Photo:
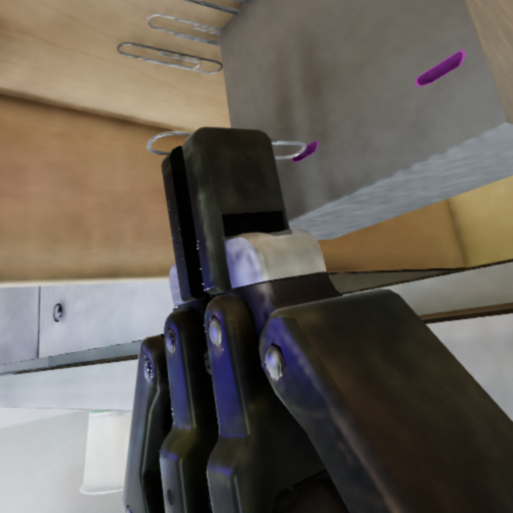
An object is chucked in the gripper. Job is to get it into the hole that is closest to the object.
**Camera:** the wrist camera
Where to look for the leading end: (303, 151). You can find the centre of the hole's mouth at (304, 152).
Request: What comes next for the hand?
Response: Swing the object's back end 3 deg toward the top of the picture, pivoting on its leading end. Then slide it straight in.
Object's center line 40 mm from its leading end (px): (178, 146)
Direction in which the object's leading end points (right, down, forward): [0.83, 0.02, 0.56]
